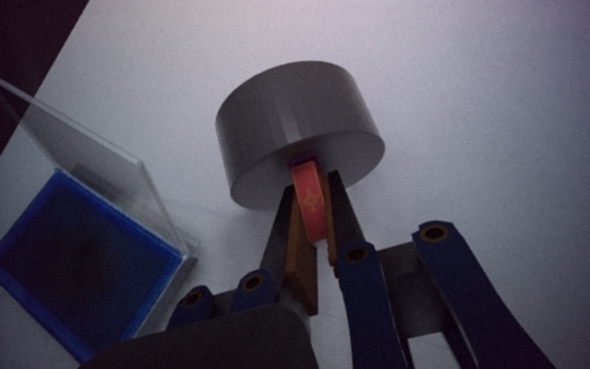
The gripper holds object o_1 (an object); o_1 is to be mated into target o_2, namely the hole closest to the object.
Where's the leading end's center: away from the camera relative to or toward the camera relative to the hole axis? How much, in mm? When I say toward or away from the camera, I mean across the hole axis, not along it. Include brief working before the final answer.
Leading end at (315, 180), hole at (309, 179)
Gap along the axis ≈ 3.3 mm
Pushed straight in, it lands at (313, 174)
Its miss has a component of 3.0 px toward the camera
Scale that way ≈ 0.79 px/mm
Offset = 3.0 / 0.79 = 3.8 mm
Answer: toward, 3.8 mm

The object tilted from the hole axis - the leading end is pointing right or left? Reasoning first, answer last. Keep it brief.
Leading end at (315, 180)
10 mm back along its center line: (320, 200)
If it were straight, that would be at (322, 200)
The difference has a component of 1.5 px left
At about 2.19 px/mm, that's 1.5 / 2.19 = 0.7 mm
Its back end leans asin(0.7 / 10) = 4° that way, so its leading end points right
Answer: right

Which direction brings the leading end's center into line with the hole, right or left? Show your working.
Leading end at (315, 180), hole at (309, 179)
Gap along the axis ≈ 3.3 mm
Pushed straight in, it lands at (313, 174)
Its miss has a component of 4.7 px right
Scale that way ≈ 2.09 px/mm
Offset = 4.7 / 2.09 = 2.2 mm
Answer: left

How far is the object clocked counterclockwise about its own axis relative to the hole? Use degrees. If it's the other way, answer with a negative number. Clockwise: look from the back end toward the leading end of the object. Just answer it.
8
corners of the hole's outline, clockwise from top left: (289, 165), (315, 155), (325, 189), (305, 196)
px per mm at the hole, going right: 2.1
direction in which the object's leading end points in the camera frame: [-0.22, -0.90, 0.38]
